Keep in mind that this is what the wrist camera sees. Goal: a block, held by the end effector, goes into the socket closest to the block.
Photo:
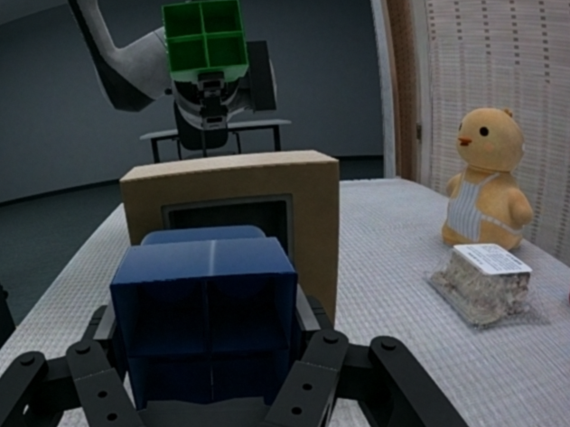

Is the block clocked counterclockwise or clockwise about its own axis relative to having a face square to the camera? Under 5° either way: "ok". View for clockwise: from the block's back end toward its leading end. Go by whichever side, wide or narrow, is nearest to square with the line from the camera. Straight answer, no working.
ok
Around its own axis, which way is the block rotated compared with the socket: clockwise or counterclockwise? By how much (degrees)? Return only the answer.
2° clockwise
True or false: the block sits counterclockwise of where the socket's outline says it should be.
False.
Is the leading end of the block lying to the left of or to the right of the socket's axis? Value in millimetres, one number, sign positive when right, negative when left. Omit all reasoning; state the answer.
-15
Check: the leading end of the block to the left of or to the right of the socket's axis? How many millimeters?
15 mm left
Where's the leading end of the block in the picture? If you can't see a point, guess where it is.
(206, 285)
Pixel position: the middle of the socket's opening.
(232, 260)
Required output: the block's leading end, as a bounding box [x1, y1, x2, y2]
[138, 224, 266, 338]
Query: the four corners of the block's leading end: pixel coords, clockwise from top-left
(138, 232), (266, 224), (265, 332), (154, 338)
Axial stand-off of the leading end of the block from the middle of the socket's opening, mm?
28 mm
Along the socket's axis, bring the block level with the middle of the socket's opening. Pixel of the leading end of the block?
(205, 263)
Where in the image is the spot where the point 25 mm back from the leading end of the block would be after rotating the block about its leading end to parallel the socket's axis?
(206, 309)
